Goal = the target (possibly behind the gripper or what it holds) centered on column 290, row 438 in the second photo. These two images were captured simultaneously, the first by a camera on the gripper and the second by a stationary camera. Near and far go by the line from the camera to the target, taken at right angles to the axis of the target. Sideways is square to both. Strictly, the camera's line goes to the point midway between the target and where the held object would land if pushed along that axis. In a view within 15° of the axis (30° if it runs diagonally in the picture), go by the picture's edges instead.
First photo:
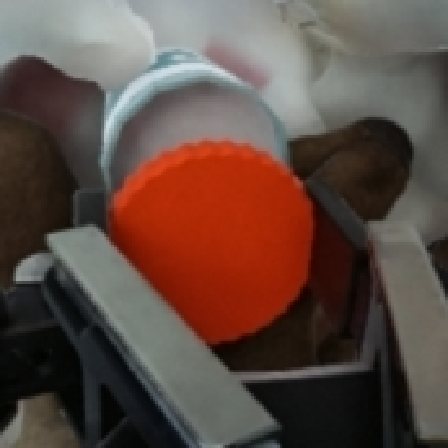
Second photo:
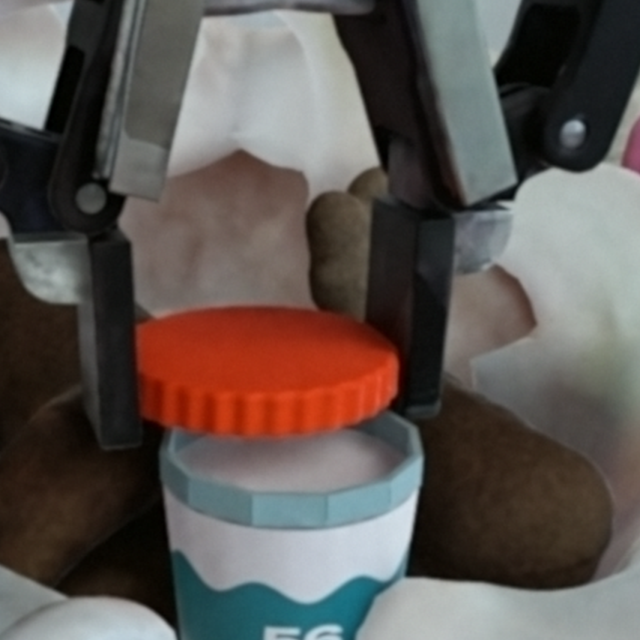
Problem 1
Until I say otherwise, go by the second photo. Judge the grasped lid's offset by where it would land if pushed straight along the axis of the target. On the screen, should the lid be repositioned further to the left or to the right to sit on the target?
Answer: It should be repositioned further to the right.
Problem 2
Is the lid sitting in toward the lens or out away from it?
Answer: out
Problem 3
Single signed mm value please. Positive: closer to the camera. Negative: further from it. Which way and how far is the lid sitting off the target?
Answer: -15
